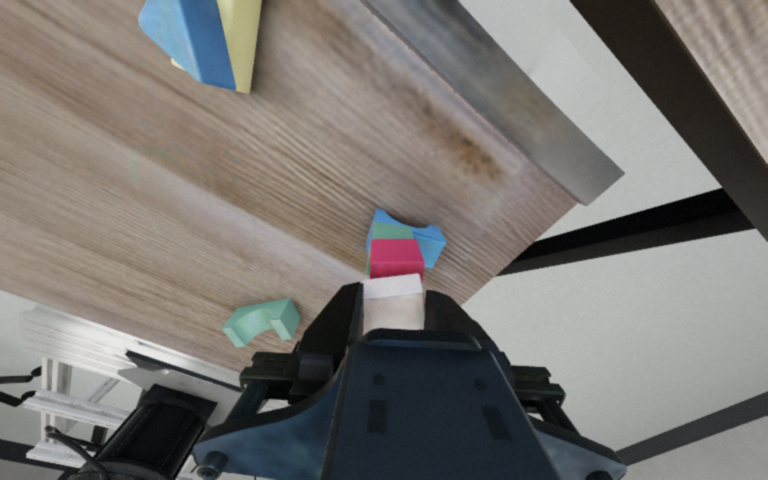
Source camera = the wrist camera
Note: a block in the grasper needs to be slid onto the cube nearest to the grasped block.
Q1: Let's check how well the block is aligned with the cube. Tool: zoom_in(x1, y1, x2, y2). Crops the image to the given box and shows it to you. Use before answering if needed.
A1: zoom_in(350, 230, 450, 330)
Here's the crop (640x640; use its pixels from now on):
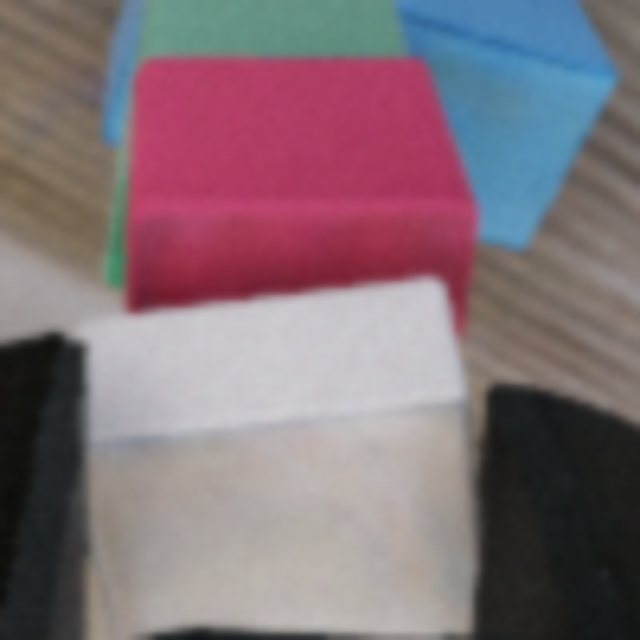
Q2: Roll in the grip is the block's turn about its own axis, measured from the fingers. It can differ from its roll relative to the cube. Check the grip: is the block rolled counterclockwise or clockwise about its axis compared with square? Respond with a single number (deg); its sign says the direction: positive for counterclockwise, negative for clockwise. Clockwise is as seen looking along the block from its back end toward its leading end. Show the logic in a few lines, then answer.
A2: Across its leading end, its midline runs from (106, 445) to (457, 405)
Square in the fingers, that would run from (103, 418) to (456, 432)
So it's rolled about 12° counterclockwise
Final answer: +12
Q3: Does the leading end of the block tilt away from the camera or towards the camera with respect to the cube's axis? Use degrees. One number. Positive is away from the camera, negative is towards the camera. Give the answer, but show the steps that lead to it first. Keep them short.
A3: Leading end at (280, 425)
10 mm back along its center line: (284, 513)
If it were straight, that would be at (286, 510)
The difference has a component of 2.7 px away from the camera
At about 9.25 px/mm, that's 2.7 / 9.25 = 0.3 mm
Its back end leans asin(0.3 / 10) = 2° that way, so its leading end points towards the camera
Final answer: -2
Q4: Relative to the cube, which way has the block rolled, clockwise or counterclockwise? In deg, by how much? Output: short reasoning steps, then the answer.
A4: Across its leading end, its midline runs from (106, 445) to (457, 405)
Matched to the cube, that would run from (103, 421) to (456, 429)
So it's rolled about 10° counterclockwise
Final answer: 10° counterclockwise
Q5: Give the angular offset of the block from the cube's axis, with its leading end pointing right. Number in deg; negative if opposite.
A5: +1
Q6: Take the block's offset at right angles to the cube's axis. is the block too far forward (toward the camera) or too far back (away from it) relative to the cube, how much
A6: too far back, 4.5 mm
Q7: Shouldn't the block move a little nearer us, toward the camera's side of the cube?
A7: Yes
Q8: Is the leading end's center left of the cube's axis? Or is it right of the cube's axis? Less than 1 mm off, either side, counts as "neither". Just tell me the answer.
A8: Left
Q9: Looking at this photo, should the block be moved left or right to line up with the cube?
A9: It should be moved right.
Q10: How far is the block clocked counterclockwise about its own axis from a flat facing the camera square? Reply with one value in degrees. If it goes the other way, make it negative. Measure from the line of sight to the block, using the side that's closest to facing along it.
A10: +6
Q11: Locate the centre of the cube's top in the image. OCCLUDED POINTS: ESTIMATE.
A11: (294, 355)
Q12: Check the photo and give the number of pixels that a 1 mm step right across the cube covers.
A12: 11.5
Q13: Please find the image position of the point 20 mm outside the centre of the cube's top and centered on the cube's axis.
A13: (309, 527)
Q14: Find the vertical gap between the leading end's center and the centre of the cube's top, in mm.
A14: 3.7
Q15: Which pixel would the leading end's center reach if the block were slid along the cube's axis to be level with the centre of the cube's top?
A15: (278, 397)
